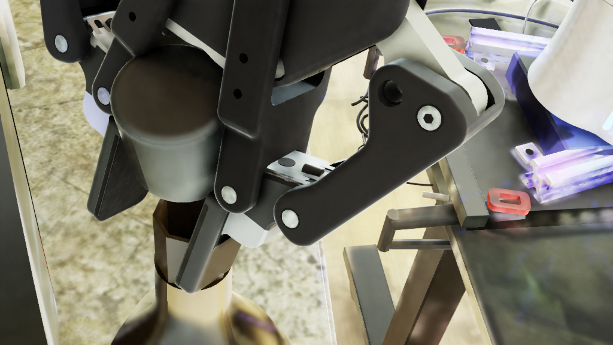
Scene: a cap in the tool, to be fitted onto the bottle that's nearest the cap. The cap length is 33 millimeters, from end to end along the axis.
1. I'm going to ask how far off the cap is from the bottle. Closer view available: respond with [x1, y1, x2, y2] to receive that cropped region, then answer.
[50, 0, 350, 300]
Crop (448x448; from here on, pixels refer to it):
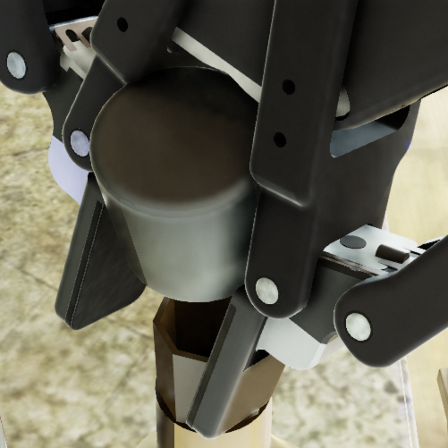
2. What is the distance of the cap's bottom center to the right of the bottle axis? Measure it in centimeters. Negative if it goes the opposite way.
-0.18
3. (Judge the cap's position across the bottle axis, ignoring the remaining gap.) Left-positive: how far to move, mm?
-1.8 mm
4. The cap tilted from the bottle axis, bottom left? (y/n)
no
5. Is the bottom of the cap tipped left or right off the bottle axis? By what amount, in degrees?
right, 6°
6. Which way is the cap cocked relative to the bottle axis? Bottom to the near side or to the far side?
far side
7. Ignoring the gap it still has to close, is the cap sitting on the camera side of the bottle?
Yes
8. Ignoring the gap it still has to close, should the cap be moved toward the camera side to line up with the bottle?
No
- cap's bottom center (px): x=203, y=234
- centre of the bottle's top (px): x=213, y=317
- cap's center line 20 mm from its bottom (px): x=190, y=176
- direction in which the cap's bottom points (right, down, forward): [-0.03, 0.49, 0.87]
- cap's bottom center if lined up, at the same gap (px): x=212, y=222
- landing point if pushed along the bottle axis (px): x=205, y=329
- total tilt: 13°
